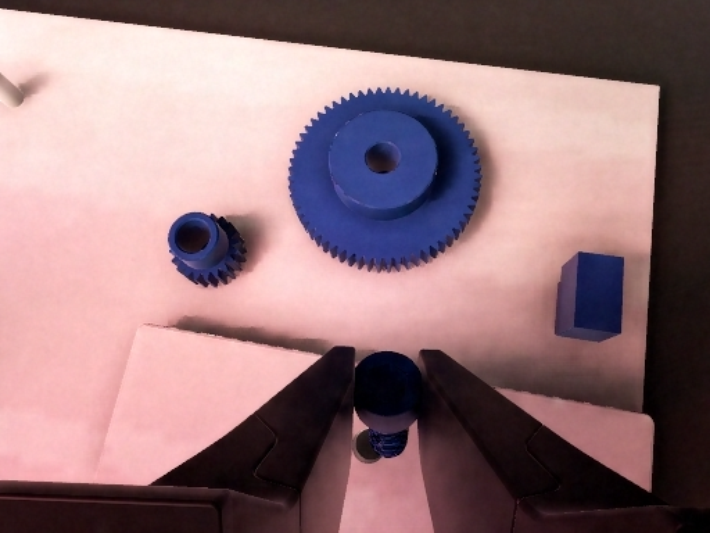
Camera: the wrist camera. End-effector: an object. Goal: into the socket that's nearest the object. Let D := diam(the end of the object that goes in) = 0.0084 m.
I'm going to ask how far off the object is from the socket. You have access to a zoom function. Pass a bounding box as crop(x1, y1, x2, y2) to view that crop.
crop(320, 370, 480, 530)
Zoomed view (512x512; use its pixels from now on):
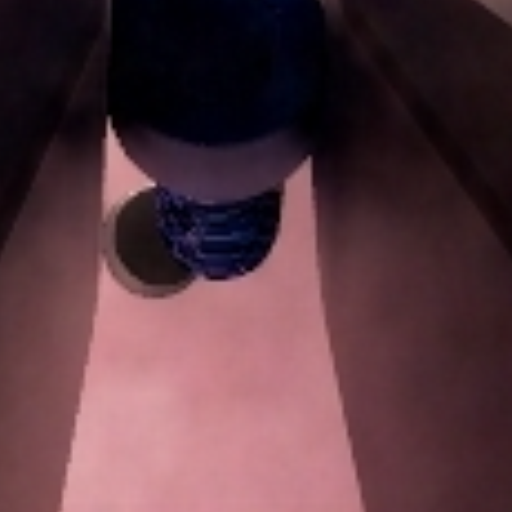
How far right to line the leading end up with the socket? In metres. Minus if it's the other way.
-0.0059
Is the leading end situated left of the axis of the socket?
No
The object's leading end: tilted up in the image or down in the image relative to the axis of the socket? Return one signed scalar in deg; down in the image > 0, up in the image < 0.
22
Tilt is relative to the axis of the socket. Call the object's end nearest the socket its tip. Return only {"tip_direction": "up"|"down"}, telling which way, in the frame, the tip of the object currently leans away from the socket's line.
{"tip_direction": "down"}
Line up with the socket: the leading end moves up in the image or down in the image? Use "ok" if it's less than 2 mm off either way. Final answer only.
Down
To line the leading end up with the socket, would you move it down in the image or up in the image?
Down
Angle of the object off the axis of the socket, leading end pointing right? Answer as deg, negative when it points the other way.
-1
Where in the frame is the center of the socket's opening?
[154, 241]
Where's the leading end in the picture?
[218, 220]
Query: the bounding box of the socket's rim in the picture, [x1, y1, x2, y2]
[102, 187, 206, 296]
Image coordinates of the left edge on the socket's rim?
[102, 241]
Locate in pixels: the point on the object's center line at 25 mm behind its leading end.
[217, 57]
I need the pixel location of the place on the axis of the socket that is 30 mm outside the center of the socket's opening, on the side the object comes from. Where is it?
[135, 258]
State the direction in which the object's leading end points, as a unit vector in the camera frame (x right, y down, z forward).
[0.05, 0.61, 0.79]
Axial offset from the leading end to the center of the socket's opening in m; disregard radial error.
Hard to tell when looking along the axis: probably 0.0260 to 0.0430 m. A side view would help.
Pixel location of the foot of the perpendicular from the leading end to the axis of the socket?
[131, 262]
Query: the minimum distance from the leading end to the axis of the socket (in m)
0.0065 m
